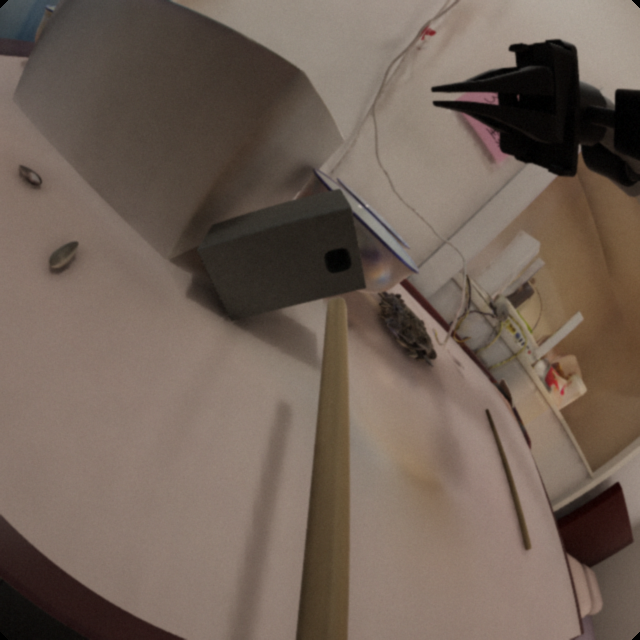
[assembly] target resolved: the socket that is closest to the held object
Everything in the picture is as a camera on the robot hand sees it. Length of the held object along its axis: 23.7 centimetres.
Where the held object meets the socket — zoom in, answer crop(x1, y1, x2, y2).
crop(240, 220, 390, 370)
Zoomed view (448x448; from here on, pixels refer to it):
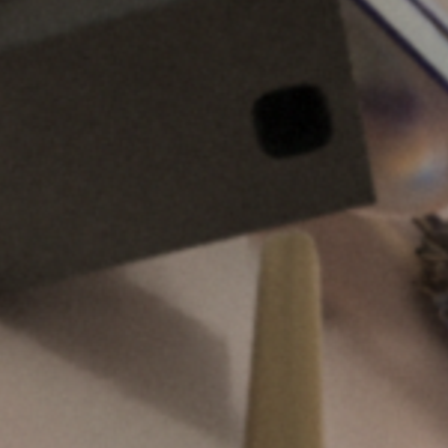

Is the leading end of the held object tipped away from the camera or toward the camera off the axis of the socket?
away

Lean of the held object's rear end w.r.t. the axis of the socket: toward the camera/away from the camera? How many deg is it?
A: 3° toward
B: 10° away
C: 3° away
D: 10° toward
D

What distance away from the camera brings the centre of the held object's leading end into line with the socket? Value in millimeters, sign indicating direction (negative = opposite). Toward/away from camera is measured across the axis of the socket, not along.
-0.4

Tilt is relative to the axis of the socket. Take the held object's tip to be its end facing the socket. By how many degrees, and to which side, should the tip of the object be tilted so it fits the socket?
6° to the left

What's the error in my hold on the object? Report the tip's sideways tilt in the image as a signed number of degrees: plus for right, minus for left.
6°
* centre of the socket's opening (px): [292, 121]
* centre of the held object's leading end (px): [290, 252]
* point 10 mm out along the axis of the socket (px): [302, 153]
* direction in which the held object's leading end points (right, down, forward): [0.06, -0.50, 0.86]
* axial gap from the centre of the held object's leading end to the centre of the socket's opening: 32.1 mm
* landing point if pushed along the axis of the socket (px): [262, 131]
